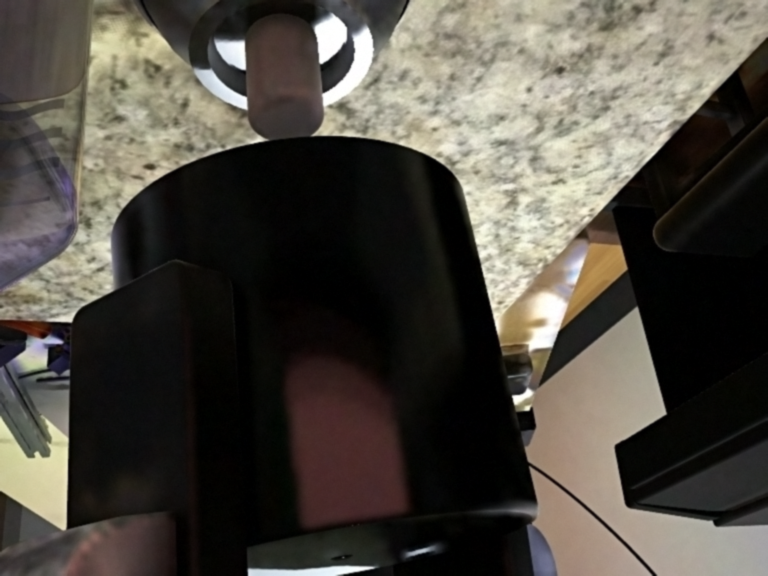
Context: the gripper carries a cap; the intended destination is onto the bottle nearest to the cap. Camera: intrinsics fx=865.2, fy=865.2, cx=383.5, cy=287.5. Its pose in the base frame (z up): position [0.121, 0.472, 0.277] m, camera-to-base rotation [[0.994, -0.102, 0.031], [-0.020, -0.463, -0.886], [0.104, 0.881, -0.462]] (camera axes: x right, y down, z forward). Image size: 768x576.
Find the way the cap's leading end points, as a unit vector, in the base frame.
[-0.06, 0.08, -0.99]

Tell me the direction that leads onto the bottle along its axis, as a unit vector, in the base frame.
[0.00, 0.00, -1.00]

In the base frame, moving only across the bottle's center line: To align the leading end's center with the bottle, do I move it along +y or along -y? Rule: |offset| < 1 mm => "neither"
+y

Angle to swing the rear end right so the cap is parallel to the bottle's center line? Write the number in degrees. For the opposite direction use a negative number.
-4.0

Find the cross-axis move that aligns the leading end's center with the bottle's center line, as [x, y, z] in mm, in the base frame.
[0.2, 1.8, 0.0]

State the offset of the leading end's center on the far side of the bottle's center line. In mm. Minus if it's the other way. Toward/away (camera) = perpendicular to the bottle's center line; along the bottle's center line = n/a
1.8

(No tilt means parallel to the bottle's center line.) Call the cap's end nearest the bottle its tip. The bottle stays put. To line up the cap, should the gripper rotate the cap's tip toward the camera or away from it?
Rotate the tip 4.4° away from the camera.

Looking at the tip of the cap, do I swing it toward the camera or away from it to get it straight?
Away
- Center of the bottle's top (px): (286, 122)
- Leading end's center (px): (293, 234)
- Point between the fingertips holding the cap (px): (312, 316)
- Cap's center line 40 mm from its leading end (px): (332, 505)
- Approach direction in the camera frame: [-0.10, -0.88, 0.46]
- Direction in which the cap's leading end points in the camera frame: [-0.17, -0.91, 0.39]
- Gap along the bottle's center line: 19.3 mm
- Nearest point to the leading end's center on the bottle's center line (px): (293, 227)
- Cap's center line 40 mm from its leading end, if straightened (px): (311, 503)
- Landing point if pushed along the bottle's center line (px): (286, 130)
